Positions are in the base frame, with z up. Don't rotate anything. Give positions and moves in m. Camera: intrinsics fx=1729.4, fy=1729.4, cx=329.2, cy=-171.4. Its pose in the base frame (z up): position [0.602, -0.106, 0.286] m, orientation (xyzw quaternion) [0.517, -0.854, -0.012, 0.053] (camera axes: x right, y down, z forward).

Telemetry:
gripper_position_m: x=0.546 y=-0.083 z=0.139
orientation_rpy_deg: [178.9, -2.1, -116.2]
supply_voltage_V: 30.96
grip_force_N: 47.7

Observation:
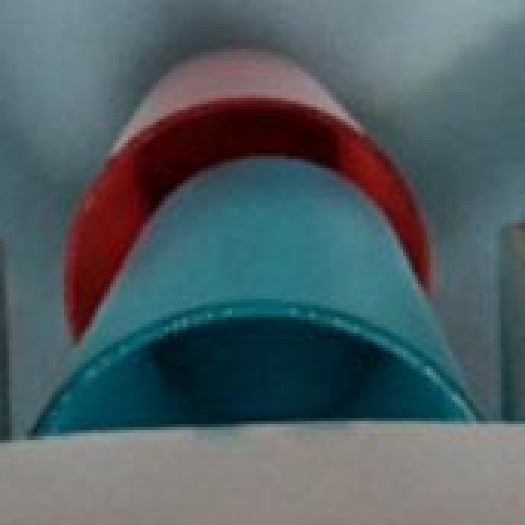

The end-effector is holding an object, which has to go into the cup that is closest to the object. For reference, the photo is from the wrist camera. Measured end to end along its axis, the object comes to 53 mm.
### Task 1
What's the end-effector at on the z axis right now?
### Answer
0.139
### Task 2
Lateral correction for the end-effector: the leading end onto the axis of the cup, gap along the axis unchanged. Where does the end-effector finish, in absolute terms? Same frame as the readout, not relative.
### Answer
x=0.547 y=-0.081 z=0.139
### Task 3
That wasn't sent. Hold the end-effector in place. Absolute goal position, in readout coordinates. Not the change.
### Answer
x=0.546 y=-0.083 z=0.139
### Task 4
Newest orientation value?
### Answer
[178.9, -2.1, -116.2]
